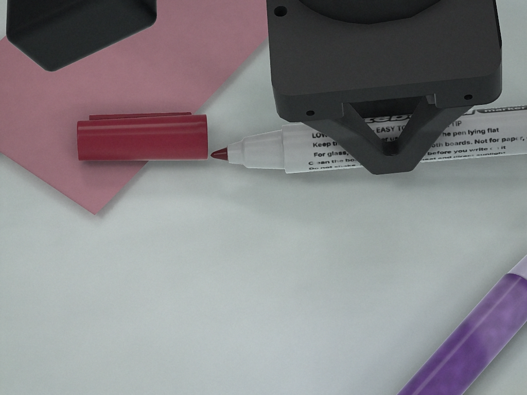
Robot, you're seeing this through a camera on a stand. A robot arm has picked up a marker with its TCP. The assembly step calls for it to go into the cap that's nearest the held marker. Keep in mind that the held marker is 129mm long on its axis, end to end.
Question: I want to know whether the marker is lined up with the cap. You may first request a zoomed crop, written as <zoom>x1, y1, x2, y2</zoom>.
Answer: <zoom>190, 90, 330, 230</zoom>
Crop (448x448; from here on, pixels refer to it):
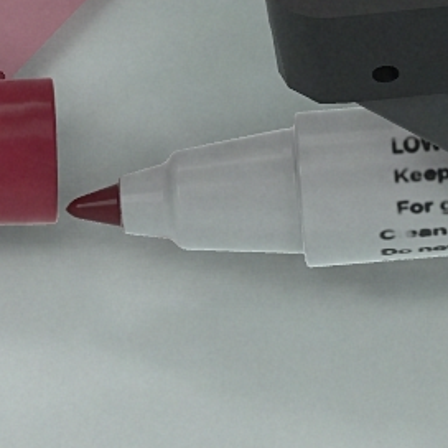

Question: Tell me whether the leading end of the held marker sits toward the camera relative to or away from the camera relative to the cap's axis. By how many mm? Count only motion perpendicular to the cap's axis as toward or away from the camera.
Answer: Can't tell exactly from this view: probably between 13 mm toward and 17 mm away. A closer look or another angle would help.

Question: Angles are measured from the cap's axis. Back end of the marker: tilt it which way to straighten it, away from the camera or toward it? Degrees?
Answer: Away from the camera, 5°

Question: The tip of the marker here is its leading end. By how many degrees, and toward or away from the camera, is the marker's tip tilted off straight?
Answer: 5 degrees, away from the camera.

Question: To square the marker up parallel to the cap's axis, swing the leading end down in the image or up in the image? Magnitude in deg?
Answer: Up, 3°

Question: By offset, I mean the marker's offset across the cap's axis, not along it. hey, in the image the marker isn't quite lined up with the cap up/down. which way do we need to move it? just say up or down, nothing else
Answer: up

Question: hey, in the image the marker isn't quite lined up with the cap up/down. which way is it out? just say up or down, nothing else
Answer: down
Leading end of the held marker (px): (64, 209)
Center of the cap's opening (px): (55, 150)
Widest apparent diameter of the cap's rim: 128 px
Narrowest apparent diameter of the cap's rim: 3 px
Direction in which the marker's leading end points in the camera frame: [-1.00, 0.08, 0.04]

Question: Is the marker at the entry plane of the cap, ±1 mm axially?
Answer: Yes
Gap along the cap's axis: 1 mm
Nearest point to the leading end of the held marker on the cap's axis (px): (61, 150)
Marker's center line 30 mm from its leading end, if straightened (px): (347, 201)
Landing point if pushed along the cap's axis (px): (58, 209)
